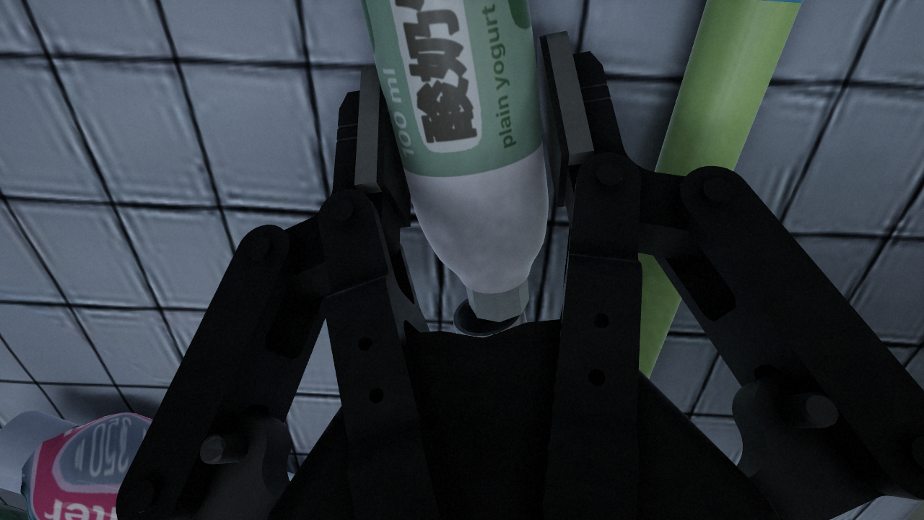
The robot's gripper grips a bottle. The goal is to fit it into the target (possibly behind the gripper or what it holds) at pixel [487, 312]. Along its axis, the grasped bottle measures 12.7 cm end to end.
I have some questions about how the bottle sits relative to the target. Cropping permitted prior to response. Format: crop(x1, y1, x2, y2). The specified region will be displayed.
crop(390, 150, 690, 450)
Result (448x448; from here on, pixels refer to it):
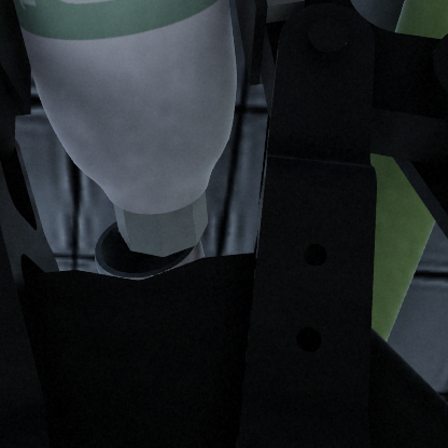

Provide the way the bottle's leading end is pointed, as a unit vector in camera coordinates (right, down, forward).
[0.18, 0.83, 0.54]

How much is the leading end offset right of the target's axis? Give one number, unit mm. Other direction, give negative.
+5

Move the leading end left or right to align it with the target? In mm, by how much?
5 mm left

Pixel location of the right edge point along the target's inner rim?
(190, 228)

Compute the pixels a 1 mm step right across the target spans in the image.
4.3

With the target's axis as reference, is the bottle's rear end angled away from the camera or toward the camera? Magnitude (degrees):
2 degrees toward

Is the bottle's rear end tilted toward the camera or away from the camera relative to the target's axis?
toward

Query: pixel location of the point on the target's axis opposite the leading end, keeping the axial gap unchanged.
(140, 224)

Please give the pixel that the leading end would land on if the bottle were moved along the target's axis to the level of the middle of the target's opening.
(168, 244)

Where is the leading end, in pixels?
(163, 227)

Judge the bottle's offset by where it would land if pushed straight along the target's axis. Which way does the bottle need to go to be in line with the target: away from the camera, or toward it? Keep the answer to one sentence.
It needs to go away from the camera.

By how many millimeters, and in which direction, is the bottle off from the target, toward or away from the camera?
3 mm toward the camera

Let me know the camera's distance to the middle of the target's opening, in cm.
15.3 cm

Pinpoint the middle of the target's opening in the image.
(145, 241)

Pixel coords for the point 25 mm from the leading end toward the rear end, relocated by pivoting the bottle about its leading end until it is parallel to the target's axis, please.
(136, 132)
